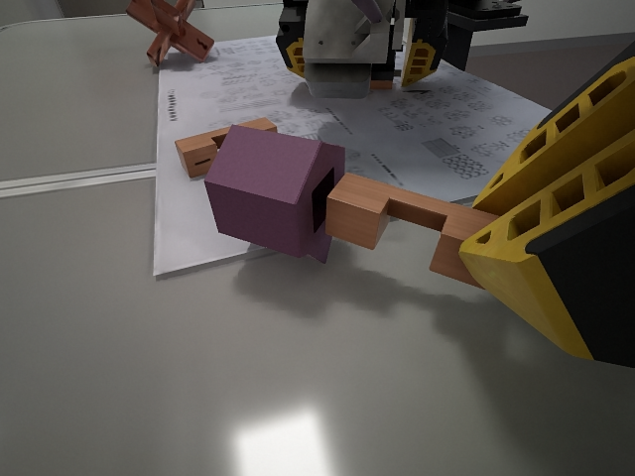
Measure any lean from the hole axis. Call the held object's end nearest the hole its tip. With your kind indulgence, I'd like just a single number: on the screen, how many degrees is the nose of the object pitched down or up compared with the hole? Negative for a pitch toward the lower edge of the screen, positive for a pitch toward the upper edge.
+4°
